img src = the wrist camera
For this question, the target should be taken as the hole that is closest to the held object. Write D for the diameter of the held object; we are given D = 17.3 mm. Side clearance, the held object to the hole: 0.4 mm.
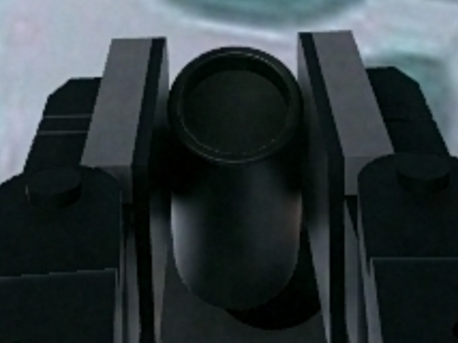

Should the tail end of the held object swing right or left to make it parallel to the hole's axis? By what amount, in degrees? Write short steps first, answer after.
Leading end at [236, 249]
30 mm back along its center line: [235, 142]
If it were straight, that would be at [238, 111]
The difference has a component of 1.6 px left
At about 8.09 px/mm, that's 1.6 / 8.09 = 0.2 mm
Its tail end leans asin(0.2 / 30) = 0° that way
=> 0 deg

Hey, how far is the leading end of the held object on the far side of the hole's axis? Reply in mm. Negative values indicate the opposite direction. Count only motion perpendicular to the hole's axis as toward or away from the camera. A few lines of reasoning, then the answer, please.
Leading end at [236, 249], hole at [271, 271]
Gap along the axis ≈ 8.2 mm
Pushed straight in, it lands at [235, 281]
Its miss has a component of 11.8 px towards the camera
Scale that way ≈ 6.27 px/mm
Offset = 11.8 / 6.27 = 1.9 mm
=> -1.9

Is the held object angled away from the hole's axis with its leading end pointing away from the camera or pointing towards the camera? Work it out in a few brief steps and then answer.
If it were straight, the held object would be seen about 33° from end-on
It's seen about 24° from end-on
Its tail end leans 33 - 24 = 9° towards the camera, so its leading end points away from the camera
=> away
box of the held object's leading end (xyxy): [174, 191, 298, 310]
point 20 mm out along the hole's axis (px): [275, 188]
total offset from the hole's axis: 5.5 mm
